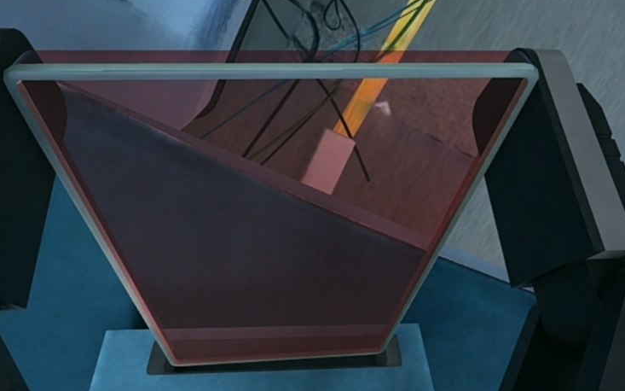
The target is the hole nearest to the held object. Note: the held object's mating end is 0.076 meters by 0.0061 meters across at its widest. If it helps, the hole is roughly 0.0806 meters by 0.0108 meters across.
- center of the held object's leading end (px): (280, 352)
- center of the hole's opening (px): (279, 353)
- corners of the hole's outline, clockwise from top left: (167, 342), (383, 336), (388, 364), (162, 372)
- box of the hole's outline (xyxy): [162, 336, 388, 372]
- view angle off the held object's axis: 19.7°
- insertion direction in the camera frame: [-0.11, 0.69, 0.71]
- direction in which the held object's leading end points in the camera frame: [-0.09, 0.66, 0.75]
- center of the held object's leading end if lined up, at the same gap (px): (279, 350)
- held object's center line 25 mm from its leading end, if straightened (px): (283, 320)
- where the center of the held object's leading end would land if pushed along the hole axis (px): (280, 355)
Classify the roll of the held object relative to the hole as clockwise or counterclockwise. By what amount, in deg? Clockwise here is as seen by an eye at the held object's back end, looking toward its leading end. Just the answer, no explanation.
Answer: 1.2° counterclockwise
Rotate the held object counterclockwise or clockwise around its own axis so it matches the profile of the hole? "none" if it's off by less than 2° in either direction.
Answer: none
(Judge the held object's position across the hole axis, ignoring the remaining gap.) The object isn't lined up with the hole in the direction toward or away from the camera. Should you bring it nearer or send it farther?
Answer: Farther
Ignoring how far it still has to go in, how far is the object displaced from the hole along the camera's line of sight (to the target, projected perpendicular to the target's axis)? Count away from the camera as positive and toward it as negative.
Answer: -0.7 mm
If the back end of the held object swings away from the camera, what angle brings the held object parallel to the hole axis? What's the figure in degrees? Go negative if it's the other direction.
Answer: 3.2
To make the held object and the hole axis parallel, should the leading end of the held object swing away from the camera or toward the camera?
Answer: toward
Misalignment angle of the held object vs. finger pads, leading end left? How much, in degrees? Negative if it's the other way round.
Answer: -0.9
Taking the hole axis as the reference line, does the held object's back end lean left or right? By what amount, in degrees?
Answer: 1.3° left
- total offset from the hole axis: 1.0 mm
